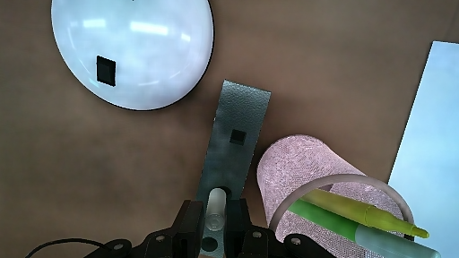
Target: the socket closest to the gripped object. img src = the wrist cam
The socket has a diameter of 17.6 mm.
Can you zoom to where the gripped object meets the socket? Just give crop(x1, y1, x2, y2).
crop(170, 150, 270, 250)
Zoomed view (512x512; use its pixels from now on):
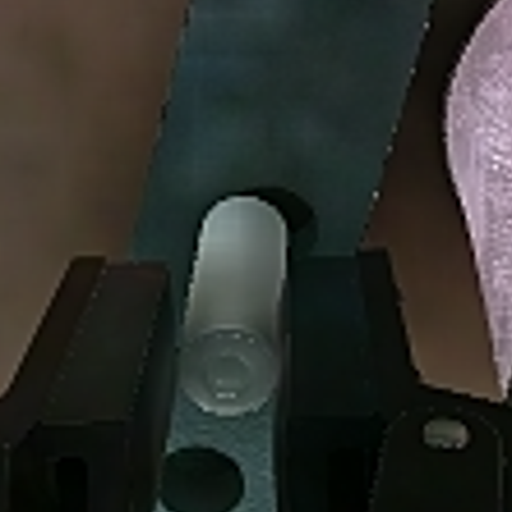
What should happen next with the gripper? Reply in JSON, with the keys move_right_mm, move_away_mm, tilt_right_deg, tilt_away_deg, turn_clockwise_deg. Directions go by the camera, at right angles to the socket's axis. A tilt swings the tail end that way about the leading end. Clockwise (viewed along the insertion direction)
{"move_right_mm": 4.2, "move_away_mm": 0.2, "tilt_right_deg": -1, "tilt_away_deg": 1, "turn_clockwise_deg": 0}
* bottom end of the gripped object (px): [244, 233]
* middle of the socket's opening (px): [268, 229]
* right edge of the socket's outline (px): [317, 235]
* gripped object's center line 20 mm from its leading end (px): [236, 298]
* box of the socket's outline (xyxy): [220, 186, 317, 272]
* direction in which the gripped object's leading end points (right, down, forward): [0.01, -0.22, 0.97]
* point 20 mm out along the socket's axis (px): [261, 295]
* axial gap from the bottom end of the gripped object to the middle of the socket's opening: 2.6 mm
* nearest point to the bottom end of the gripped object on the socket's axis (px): [267, 237]
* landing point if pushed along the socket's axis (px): [245, 225]
